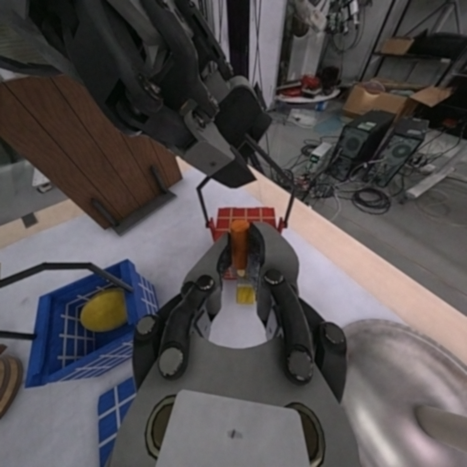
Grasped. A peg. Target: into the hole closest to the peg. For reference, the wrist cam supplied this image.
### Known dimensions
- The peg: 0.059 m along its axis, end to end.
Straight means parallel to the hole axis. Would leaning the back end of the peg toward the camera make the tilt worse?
No

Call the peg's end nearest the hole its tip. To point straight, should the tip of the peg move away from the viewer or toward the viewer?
away

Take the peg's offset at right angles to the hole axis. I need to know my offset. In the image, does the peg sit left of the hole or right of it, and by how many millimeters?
Left of it, 4.4 mm

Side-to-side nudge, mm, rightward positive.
4.4 mm

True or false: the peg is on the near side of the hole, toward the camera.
True
